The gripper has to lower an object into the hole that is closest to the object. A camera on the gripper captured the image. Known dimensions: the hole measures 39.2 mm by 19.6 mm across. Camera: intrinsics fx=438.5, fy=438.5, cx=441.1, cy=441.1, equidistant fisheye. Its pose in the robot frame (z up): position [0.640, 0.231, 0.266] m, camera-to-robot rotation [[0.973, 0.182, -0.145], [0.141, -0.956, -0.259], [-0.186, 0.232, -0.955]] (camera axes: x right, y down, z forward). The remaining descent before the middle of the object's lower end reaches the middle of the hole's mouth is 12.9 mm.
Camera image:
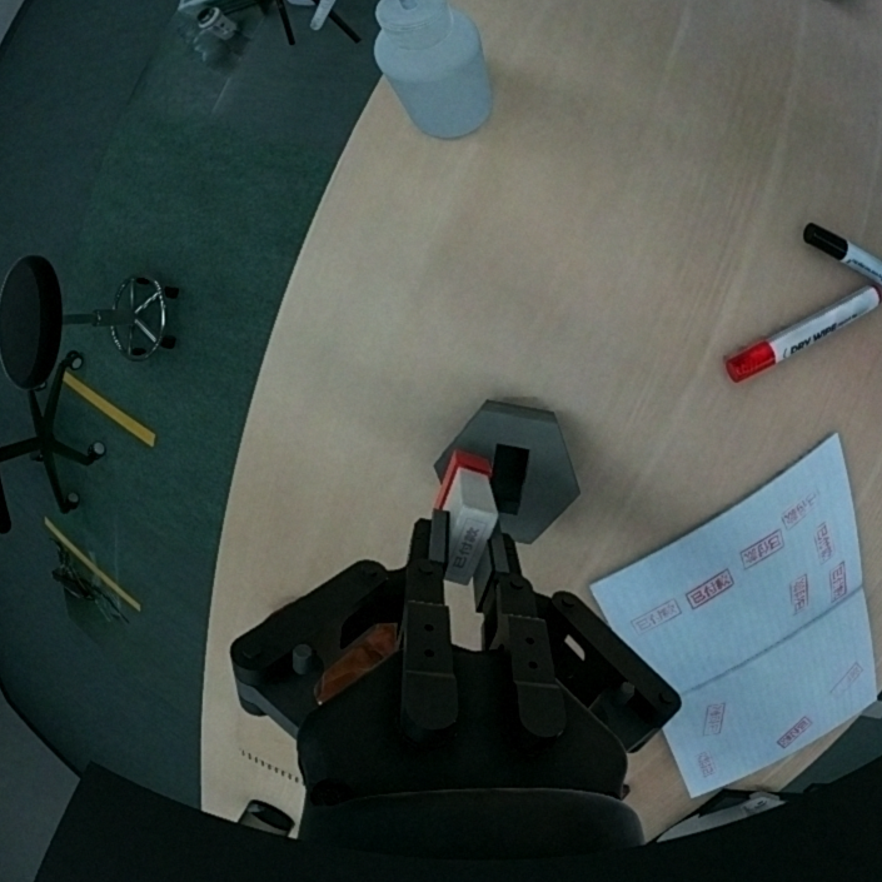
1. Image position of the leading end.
[459, 486]

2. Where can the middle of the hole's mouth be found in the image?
[507, 480]

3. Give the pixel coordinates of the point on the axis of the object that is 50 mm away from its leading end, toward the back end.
[463, 529]

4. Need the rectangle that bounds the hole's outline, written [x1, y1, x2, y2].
[483, 442, 531, 515]

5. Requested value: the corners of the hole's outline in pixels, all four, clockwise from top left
[495, 442], [531, 449], [517, 515], [483, 509]

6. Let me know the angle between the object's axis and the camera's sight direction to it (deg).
21.5 deg

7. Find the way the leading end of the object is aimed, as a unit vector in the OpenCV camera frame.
[0.00, -0.27, 0.96]

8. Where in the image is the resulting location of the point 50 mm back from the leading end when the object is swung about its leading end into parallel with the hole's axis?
[441, 525]

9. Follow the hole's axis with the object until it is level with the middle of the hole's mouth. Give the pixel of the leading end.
[462, 479]

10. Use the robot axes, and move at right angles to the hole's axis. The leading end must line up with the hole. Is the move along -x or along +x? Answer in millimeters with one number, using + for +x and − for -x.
+24.3

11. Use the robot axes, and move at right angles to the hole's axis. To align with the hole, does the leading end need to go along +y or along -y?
+y

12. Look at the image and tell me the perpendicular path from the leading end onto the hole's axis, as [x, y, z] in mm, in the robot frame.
[24.3, 4.2, 0.0]

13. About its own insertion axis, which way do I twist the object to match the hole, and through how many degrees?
Counterclockwise, through 10.9 degrees.

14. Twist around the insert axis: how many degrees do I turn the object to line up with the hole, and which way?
10.9°, counterclockwise

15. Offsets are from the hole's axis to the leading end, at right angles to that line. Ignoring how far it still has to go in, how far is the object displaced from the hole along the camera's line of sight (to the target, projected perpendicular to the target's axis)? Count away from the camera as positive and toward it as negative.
+6.6 mm

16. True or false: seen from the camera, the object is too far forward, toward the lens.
False

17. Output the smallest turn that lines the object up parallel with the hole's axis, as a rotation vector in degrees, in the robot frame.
[0, -11, 0]

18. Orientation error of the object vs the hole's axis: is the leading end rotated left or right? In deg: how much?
Left, 10.8 deg

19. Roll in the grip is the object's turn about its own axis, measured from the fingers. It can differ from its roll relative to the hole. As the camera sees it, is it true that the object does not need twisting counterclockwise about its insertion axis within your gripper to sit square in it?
No

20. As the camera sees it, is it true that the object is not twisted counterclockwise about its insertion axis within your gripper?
Yes

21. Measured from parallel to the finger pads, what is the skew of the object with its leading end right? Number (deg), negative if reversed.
+0.9
